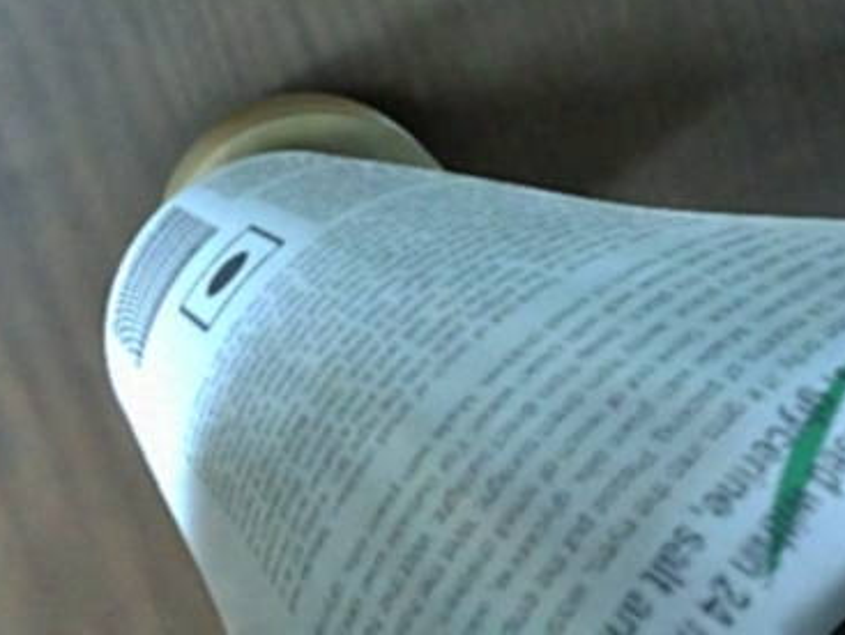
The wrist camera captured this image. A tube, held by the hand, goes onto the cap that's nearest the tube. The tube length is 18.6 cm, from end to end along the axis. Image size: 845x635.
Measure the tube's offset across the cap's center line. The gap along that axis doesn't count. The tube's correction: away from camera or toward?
Toward the camera.

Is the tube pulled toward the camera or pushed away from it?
pushed

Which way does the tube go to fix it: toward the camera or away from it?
Toward the camera, 2.7 mm.

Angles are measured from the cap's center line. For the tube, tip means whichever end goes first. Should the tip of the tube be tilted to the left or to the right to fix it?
The tip should be tilted to the right.

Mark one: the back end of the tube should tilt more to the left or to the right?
left

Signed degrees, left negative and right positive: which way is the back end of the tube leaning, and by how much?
+12°

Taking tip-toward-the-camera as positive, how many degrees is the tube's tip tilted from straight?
-5 degrees

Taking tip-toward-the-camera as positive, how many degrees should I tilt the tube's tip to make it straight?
5 degrees

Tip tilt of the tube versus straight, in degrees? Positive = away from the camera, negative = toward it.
+5°

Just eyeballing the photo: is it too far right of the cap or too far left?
It's too far left.
